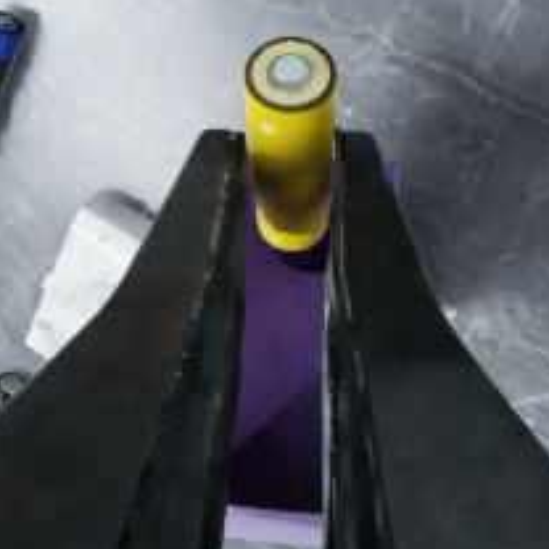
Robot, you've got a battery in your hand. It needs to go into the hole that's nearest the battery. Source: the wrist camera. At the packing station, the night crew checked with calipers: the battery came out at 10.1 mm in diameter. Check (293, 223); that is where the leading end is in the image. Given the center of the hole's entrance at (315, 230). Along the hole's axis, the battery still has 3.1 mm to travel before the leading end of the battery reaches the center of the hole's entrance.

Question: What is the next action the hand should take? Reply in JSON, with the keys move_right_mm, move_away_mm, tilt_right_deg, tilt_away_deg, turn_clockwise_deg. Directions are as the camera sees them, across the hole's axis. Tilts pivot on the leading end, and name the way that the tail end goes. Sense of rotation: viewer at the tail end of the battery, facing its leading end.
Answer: {"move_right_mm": 3.3, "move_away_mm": 0.4, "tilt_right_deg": 0, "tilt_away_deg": 8, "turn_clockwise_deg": 0}

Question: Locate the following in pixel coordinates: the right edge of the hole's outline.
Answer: (366, 229)

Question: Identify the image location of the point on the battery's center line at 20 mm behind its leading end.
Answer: (292, 165)

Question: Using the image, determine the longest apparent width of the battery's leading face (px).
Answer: 69

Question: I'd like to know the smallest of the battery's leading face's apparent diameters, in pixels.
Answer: 60

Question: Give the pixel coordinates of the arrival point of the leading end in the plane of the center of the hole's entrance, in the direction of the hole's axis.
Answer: (293, 233)
